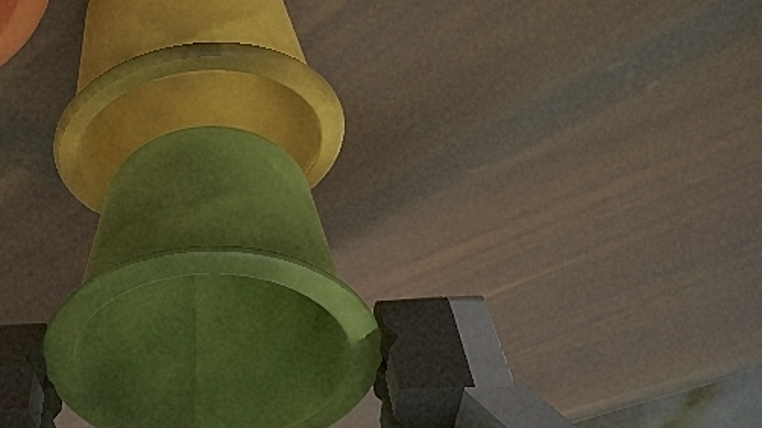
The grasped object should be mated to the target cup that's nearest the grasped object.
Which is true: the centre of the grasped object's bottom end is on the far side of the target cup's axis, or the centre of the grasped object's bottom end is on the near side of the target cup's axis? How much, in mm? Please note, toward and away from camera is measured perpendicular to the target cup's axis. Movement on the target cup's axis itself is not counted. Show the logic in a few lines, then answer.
Leading end at (207, 204), target cup at (199, 157)
Gap along the axis ≈ 13.3 mm
Pushed straight in, it lands at (200, 146)
Its miss has a component of 11.4 px to the near side
Scale that way ≈ 3.22 px/mm
Offset = 11.4 / 3.22 = 3.5 mm
Answer: 3.5 mm to the near side
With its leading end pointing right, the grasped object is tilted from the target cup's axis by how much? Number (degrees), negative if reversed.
4
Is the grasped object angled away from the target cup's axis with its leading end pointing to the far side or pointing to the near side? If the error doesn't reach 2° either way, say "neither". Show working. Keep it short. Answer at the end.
If it were straight, the grasped object would be seen about 56° from end-on
It's seen about 42° from end-on
Its rear end leans 56 - 42 = 14° to the near side, so its leading end points to the far side
Answer: far side
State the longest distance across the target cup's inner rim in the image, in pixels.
244
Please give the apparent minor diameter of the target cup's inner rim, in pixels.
150
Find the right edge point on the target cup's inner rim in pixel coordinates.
(321, 142)
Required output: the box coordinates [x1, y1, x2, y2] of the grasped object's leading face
[106, 121, 309, 273]
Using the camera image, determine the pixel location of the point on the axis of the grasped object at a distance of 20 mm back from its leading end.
(209, 285)
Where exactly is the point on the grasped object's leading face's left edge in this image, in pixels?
(107, 211)
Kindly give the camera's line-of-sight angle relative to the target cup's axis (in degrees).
53
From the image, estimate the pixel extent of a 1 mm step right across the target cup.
5.2
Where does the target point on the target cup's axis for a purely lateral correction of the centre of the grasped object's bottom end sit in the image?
(205, 215)
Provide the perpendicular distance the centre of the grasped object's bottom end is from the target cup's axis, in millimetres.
3.6
